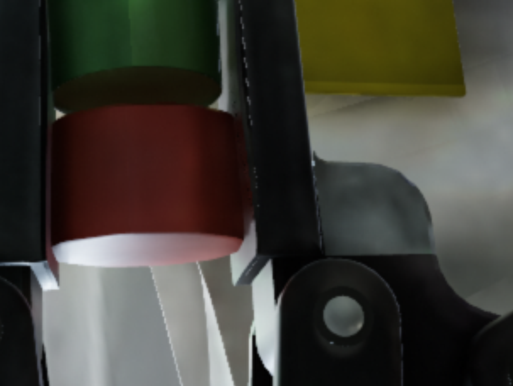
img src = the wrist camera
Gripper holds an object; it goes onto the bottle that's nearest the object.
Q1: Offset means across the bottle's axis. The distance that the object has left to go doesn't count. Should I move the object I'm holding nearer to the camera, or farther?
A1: I should move it nearer.

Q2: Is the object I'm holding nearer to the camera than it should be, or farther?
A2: It's farther than it should be.

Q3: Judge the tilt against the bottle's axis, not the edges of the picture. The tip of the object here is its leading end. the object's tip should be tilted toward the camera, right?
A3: no

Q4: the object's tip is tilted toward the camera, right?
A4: yes

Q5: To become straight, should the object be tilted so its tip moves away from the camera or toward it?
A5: It should be tilted so its tip moves away from the camera.
